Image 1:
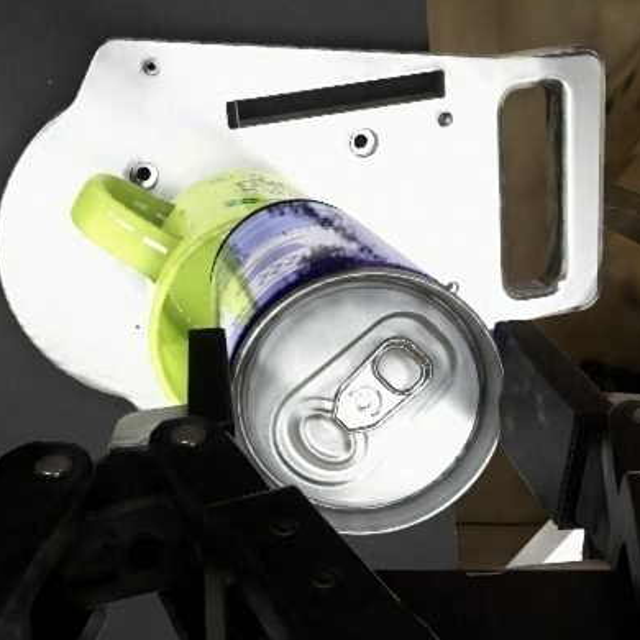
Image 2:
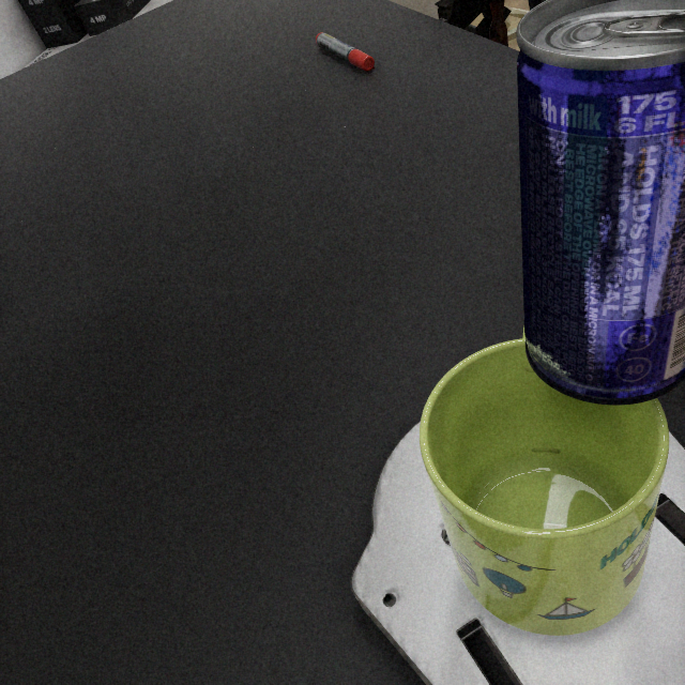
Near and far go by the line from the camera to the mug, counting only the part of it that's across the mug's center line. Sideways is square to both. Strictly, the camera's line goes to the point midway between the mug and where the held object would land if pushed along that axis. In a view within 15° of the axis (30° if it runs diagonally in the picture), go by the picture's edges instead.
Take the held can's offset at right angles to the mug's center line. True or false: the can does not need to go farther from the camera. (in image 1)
False
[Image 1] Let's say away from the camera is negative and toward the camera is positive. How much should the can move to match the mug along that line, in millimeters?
-23 mm
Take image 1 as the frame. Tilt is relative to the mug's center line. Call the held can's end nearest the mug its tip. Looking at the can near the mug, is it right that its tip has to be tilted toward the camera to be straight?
Yes
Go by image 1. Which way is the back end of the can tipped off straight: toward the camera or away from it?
The back end is tipped toward the camera.
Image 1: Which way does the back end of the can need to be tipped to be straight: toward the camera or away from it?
The back end needs to be tipped away from the camera.
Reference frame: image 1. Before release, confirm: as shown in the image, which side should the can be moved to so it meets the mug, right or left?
Left
